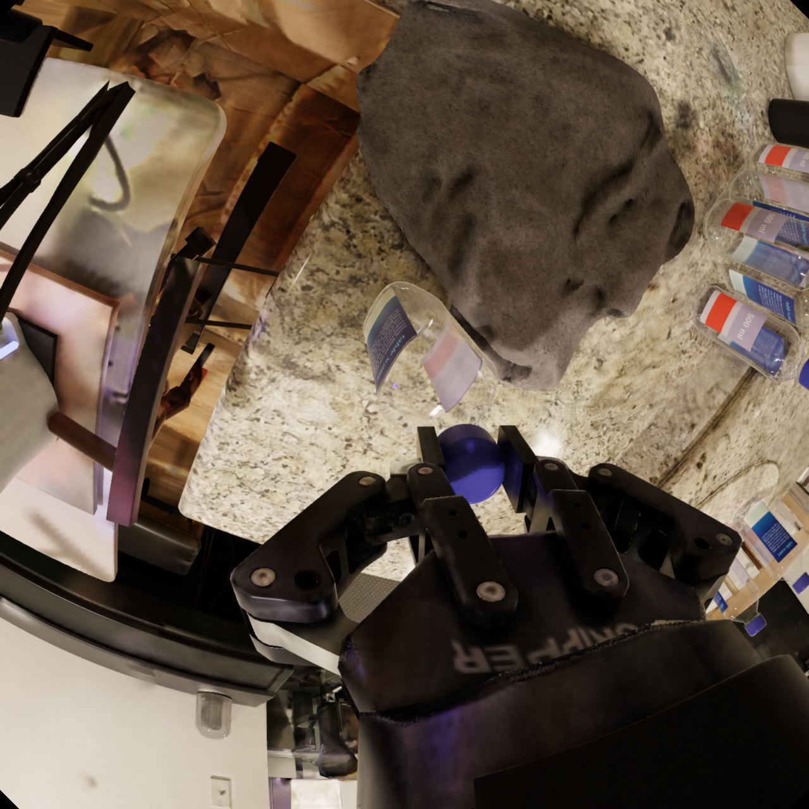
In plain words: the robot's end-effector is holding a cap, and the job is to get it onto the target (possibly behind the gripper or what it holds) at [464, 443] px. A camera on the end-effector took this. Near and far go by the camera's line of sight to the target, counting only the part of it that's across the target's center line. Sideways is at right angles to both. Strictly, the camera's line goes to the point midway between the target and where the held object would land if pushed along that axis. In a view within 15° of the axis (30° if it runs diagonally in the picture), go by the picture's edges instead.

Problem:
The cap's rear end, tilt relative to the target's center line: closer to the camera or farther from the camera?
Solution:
closer

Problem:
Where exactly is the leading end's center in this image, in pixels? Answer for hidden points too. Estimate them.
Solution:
(463, 456)

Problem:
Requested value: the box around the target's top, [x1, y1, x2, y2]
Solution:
[438, 421, 490, 464]

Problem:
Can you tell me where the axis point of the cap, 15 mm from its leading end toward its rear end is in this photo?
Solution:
(469, 470)

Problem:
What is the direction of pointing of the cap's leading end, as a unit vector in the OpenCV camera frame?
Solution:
[-0.04, -0.27, 0.96]

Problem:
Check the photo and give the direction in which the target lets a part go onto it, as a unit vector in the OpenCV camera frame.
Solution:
[-0.16, -0.53, 0.83]

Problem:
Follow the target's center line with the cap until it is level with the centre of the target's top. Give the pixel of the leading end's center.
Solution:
(458, 446)
